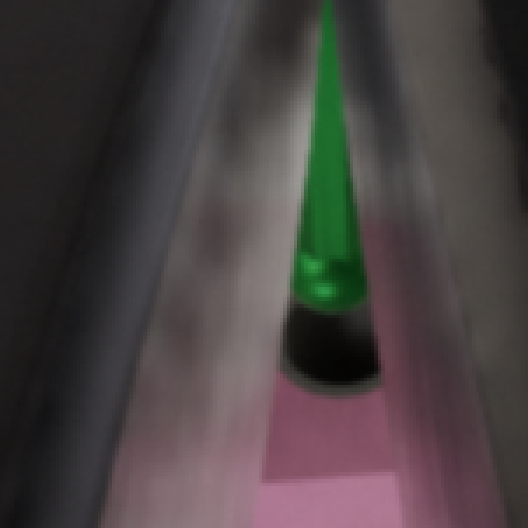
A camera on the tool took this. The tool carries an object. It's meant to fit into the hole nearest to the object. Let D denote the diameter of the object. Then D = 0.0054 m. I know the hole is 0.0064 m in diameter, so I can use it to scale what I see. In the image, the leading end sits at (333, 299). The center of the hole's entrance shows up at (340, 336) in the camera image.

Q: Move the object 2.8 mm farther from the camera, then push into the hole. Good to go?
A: No. Swing the object's tail end 9.6° closer to the camera, pivoting on its leading end. Then make that move, and guide it straight in.
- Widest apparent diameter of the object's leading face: 92 px
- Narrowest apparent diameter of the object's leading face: 64 px
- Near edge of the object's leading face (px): (335, 332)
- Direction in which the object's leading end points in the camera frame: [0.03, 0.89, 0.46]
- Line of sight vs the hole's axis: 37.3°
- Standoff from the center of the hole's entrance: 6.7 mm
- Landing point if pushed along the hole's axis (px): (337, 378)
